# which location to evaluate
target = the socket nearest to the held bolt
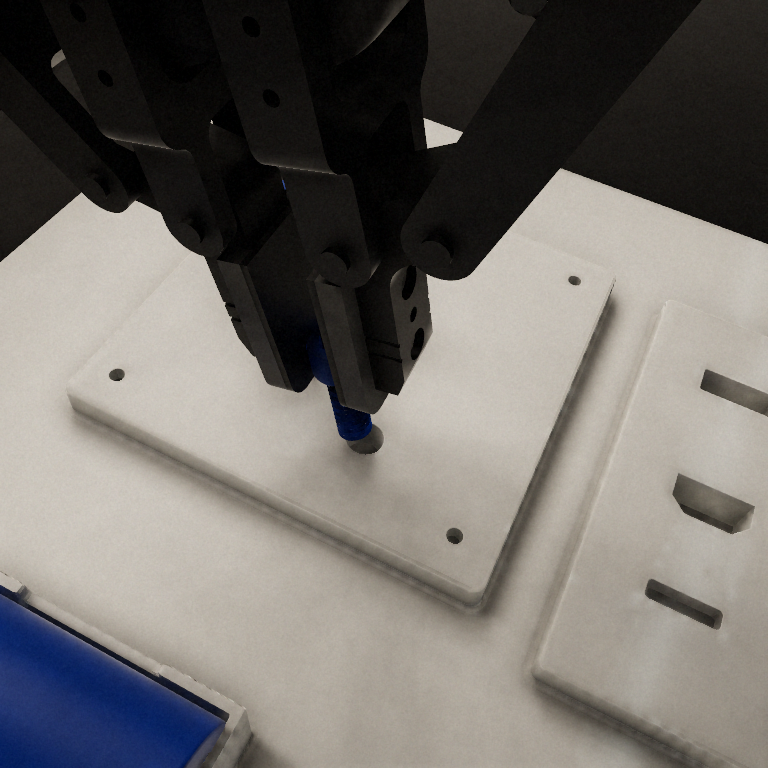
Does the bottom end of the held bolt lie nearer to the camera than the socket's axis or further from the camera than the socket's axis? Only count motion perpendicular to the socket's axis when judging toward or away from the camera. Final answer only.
Nearer
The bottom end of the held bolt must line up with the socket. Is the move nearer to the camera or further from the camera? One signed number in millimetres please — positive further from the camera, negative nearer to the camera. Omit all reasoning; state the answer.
+1
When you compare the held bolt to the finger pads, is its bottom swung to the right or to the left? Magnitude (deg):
1° right
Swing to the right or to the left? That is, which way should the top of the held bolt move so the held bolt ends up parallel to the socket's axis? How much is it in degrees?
13° right
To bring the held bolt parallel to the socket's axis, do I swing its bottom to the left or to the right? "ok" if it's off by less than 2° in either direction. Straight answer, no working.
Left
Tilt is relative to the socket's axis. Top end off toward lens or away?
away
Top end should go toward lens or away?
toward
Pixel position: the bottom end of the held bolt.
[355, 428]
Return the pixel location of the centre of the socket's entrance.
[365, 437]
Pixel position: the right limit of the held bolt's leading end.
[372, 428]
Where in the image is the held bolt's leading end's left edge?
[338, 429]
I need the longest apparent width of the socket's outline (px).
37
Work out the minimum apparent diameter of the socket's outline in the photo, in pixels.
31
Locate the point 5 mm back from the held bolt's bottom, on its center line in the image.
[352, 414]
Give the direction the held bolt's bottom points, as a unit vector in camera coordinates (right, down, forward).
[0.12, 0.70, 0.70]
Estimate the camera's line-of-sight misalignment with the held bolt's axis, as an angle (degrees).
43
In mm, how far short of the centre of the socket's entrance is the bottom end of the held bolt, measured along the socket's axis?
5 mm
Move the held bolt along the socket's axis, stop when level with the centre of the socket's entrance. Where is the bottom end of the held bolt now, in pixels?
[354, 439]
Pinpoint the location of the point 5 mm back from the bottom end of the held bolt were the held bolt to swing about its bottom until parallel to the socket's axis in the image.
[356, 416]
